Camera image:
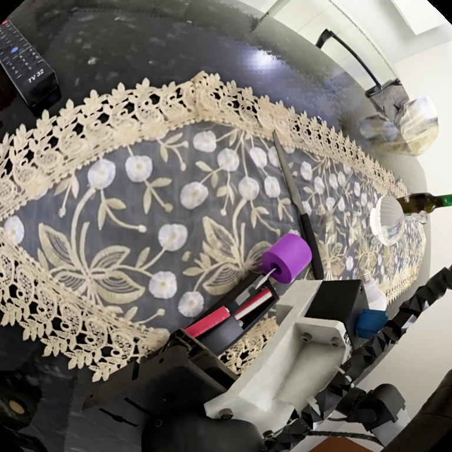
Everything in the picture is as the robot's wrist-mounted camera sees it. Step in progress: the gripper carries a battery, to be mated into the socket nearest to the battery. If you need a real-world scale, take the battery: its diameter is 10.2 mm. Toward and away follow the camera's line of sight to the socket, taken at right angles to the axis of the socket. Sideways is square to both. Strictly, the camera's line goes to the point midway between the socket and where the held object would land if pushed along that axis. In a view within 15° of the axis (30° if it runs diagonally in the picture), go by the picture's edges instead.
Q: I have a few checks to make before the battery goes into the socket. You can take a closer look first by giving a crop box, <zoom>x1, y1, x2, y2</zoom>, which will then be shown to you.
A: <zoom>180, 230, 300, 350</zoom>
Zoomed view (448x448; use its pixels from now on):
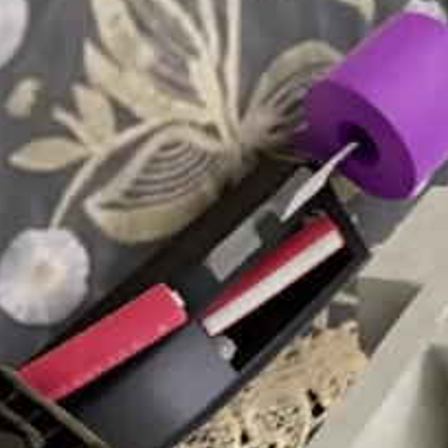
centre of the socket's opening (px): (357, 143)
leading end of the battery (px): (179, 297)
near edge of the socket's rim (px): (368, 133)
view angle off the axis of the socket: 62 degrees
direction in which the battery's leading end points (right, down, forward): [0.83, -0.52, 0.19]
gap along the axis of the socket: 61.3 mm
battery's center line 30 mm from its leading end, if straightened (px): (75, 378)
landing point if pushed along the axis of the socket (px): (360, 141)

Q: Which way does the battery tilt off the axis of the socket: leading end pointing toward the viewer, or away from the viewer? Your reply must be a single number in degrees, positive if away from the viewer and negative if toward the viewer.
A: -12

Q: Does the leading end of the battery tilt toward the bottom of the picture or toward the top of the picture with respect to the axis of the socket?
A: down

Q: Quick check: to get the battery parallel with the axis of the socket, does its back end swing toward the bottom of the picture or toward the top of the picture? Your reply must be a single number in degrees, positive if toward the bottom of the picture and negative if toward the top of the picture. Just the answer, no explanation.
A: 6
